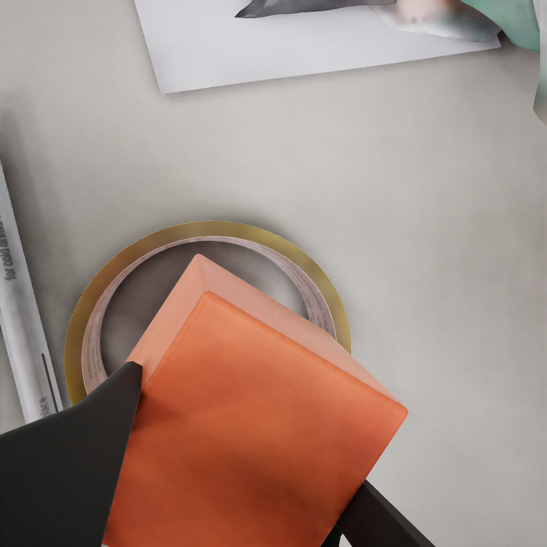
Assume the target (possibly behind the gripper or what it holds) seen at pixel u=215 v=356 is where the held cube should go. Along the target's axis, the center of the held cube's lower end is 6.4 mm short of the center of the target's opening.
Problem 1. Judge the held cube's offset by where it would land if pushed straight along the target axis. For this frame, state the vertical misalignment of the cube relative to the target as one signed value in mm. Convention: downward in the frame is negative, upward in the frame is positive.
-1.3 mm
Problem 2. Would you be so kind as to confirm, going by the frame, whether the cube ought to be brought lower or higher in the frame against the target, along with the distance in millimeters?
Higher, 1.3 mm
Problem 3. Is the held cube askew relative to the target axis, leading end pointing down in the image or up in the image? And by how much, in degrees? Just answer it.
Up, 8 deg
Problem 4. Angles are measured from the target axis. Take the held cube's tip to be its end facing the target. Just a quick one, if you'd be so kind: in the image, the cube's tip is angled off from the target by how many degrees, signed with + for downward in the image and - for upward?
-8°
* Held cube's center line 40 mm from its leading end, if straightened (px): [231, 413]
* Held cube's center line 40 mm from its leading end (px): [235, 439]
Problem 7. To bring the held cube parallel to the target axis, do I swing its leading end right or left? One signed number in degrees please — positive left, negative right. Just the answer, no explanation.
-1
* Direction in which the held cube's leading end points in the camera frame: [-0.20, -0.18, 0.96]
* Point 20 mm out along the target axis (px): [219, 373]
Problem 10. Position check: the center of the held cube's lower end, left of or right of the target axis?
Right
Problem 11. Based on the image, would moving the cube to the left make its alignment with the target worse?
No
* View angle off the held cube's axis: 23 deg
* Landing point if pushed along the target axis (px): [218, 360]
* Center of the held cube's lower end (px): [220, 365]
